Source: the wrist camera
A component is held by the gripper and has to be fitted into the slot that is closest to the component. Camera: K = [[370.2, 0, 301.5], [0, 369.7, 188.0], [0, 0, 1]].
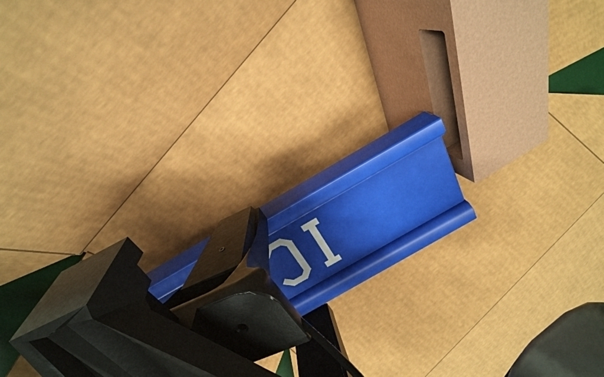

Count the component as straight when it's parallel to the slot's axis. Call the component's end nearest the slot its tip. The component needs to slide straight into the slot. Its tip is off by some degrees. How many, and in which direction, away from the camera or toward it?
11 degrees, toward the camera.
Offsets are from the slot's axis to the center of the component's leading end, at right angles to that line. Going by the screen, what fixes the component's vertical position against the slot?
Bring it higher
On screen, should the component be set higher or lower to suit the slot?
higher
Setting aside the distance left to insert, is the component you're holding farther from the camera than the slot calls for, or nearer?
Farther
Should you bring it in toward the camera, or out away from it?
In toward the camera
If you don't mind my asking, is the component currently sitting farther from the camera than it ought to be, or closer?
farther
